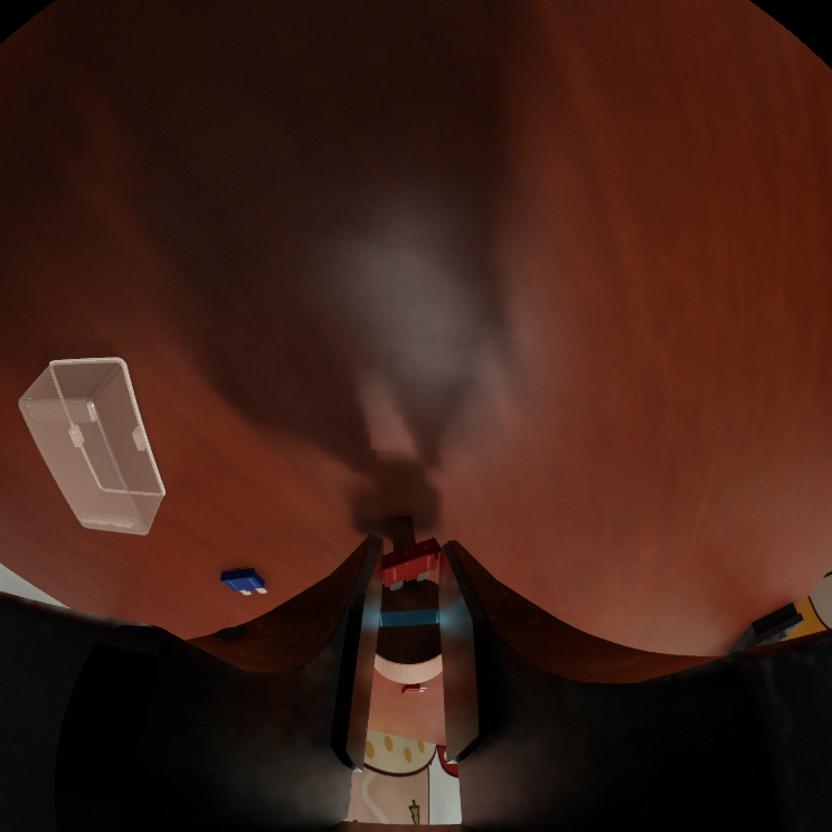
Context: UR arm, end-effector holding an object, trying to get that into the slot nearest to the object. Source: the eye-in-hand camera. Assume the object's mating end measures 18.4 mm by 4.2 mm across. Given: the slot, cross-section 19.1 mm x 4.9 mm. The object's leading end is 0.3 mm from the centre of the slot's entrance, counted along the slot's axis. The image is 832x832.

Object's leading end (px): (409, 584)
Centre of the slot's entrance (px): (409, 618)
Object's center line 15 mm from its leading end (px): (409, 561)
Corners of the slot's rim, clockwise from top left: (379, 612), (437, 609), (438, 623), (380, 626)
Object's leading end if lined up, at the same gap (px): (409, 617)
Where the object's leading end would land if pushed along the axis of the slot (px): (409, 584)

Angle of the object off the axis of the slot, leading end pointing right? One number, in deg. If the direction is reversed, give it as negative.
-1

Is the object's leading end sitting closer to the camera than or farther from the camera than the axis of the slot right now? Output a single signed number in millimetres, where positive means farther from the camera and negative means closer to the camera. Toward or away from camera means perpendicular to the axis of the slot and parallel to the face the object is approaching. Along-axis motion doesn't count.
12.8

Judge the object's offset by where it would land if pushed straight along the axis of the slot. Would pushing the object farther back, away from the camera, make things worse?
Yes

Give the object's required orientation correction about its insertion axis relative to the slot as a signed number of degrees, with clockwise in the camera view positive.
20°

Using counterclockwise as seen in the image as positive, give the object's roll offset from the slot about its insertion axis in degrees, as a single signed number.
20

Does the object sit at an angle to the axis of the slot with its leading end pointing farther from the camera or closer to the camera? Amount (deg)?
Farther, 1 degree

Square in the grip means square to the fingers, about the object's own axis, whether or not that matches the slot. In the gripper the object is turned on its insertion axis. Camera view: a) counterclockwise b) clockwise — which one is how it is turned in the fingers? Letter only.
a

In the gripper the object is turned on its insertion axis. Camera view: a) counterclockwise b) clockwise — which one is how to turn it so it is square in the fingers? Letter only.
b
